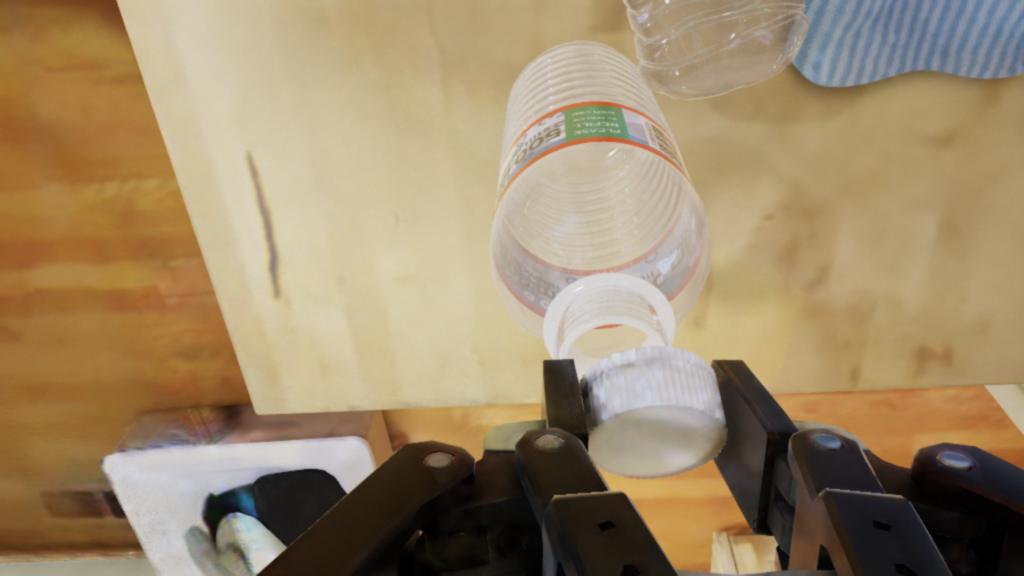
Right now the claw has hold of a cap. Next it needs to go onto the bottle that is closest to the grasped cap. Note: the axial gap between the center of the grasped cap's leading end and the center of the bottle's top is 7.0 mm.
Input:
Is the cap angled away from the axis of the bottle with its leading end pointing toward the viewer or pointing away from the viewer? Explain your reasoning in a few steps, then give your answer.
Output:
Leading end at [645, 387]
10 mm back along its center line: [652, 426]
If it were straight, that would be at [651, 417]
The difference has a component of 10.2 px away from the viewer
At about 3.65 px/mm, that's 10.2 / 3.65 = 2.8 mm
Its rear end leans asin(2.8 / 10) = 16° that way, so its leading end points toward the viewer
Answer: toward
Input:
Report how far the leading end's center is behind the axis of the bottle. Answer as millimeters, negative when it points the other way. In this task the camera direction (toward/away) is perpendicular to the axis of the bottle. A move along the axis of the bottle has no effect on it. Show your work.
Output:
Leading end at [645, 387], bottle at [613, 364]
Gap along the axis ≈ 7.0 mm
Pushed straight on, it lands at [642, 368]
Its miss has a component of 7.5 px away from the viewer
Scale that way ≈ 3.52 px/mm
Offset = 7.5 / 3.52 = 2.1 mm
Answer: +2.1
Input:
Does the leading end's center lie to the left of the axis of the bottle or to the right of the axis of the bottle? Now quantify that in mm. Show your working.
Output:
Leading end at [645, 387], bottle at [613, 364]
Gap along the axis ≈ 7.0 mm
Pushed straight on, it lands at [642, 368]
Its miss has a component of 28.1 px to the right
Scale that way ≈ 4.42 px/mm
Offset = 28.1 / 4.42 = 6.4 mm
Answer: right, 6.4 mm
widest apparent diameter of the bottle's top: 111 px
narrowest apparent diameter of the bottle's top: 87 px
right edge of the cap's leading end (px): [716, 378]
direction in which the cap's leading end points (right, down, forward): [-0.01, -0.73, 0.69]
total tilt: 16°
